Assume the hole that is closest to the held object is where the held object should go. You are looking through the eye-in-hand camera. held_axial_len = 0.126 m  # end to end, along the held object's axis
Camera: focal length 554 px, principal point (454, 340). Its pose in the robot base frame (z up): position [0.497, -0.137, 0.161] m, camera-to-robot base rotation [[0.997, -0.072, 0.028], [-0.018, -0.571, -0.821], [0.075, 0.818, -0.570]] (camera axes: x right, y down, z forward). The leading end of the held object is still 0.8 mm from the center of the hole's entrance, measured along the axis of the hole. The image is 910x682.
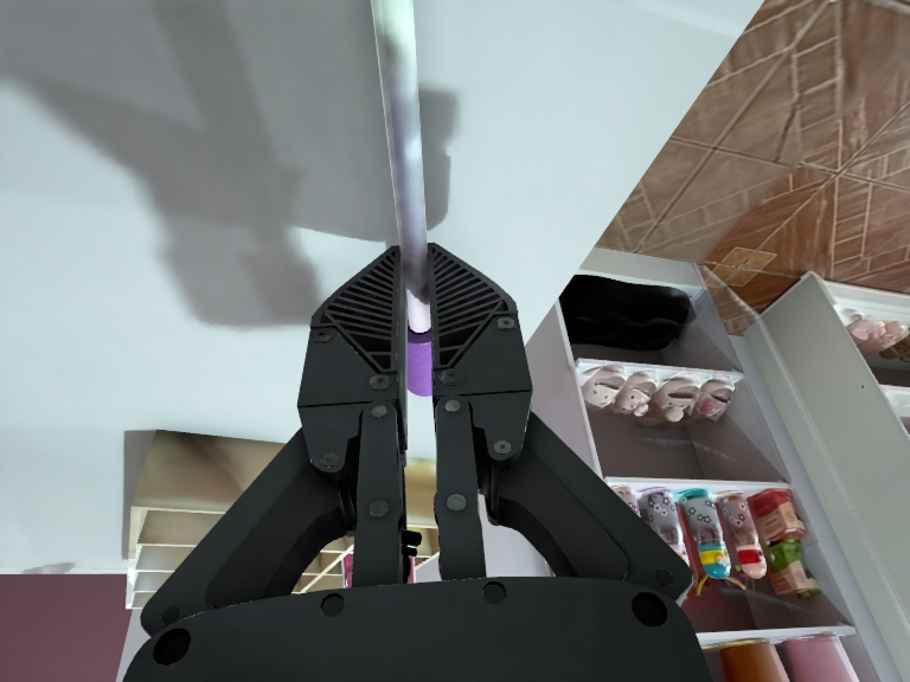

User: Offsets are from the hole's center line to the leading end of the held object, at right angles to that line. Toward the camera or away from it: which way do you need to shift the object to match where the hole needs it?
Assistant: Away

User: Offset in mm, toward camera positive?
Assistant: 2.6 mm

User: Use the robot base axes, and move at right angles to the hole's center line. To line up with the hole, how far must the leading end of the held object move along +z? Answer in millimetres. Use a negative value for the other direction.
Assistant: -2.6

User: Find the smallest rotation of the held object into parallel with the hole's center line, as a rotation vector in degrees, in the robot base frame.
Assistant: [0, 0, 1]

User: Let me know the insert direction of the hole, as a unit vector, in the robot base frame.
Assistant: [-0.01, -1.00, 0.00]

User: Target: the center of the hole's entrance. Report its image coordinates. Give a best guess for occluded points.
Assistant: (420, 322)

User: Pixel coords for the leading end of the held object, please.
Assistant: (420, 326)

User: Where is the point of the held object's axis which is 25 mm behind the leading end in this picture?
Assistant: (417, 285)

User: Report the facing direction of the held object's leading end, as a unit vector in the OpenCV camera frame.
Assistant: [0.00, 0.57, 0.82]

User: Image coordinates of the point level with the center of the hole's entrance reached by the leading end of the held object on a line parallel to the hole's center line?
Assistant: (420, 327)

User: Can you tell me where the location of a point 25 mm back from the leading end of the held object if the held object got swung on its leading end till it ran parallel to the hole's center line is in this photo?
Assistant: (416, 285)
